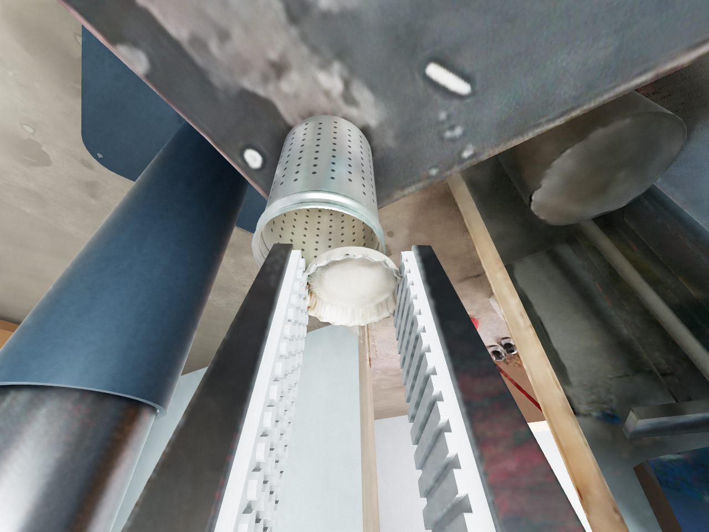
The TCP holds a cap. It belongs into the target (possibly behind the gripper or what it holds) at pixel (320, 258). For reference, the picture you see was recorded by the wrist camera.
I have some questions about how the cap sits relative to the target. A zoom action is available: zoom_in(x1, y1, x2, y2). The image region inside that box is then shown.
zoom_in(190, 120, 500, 430)
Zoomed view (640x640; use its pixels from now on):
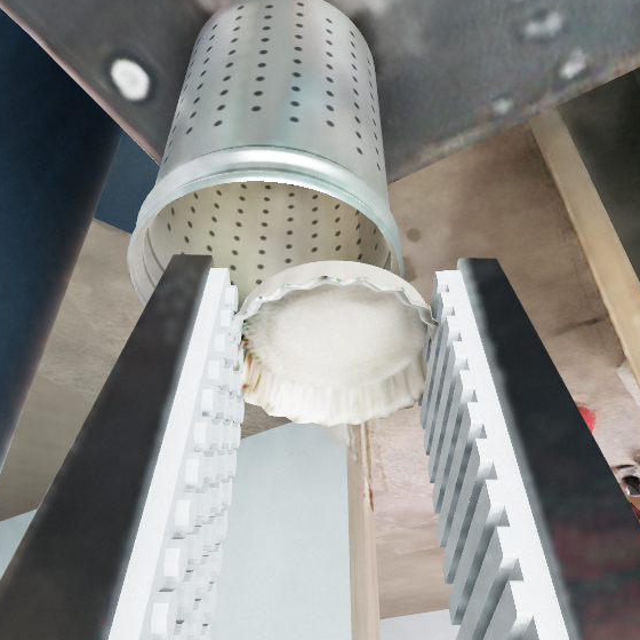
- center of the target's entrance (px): (268, 284)
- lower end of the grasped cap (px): (334, 327)
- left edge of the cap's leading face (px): (236, 323)
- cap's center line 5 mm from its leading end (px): (334, 357)
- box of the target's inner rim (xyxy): [131, 181, 399, 358]
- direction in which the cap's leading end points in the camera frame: [-0.01, -0.72, 0.69]
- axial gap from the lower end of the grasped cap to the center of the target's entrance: 7.4 mm
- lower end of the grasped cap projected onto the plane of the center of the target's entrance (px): (333, 284)
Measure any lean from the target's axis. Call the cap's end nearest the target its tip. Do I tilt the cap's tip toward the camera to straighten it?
Yes.
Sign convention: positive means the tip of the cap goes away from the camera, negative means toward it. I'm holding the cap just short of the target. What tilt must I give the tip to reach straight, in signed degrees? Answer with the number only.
-4
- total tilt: 4 degrees
